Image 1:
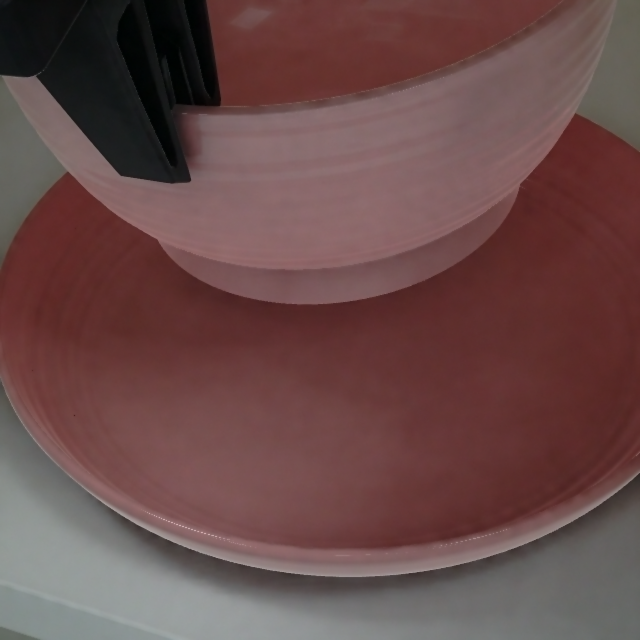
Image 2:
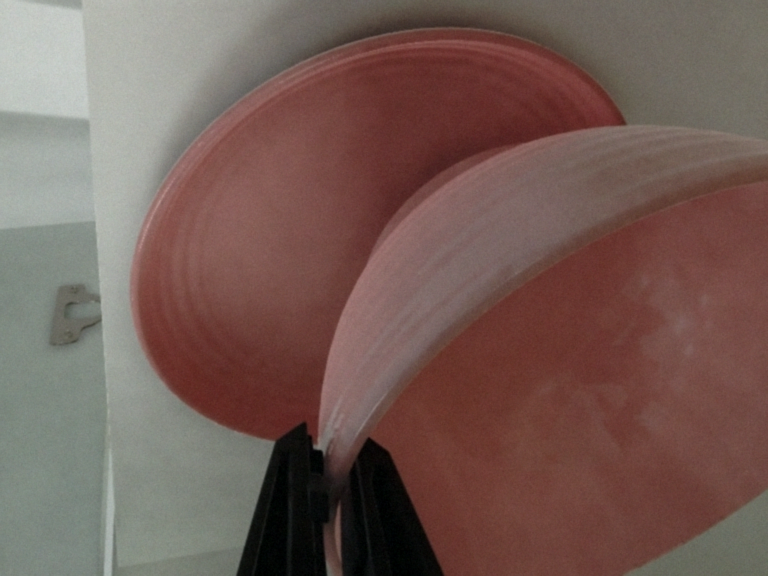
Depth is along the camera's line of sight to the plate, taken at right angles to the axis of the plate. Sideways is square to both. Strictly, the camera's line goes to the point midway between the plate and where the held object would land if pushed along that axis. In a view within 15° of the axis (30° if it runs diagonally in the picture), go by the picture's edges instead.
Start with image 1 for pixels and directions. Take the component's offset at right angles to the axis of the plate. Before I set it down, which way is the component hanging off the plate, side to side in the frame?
Left
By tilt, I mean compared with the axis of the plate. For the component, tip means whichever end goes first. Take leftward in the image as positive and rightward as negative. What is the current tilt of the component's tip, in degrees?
-5°
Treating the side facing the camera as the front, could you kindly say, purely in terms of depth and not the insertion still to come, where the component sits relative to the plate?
Behind it
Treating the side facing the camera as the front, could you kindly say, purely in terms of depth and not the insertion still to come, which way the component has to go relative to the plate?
Toward the front
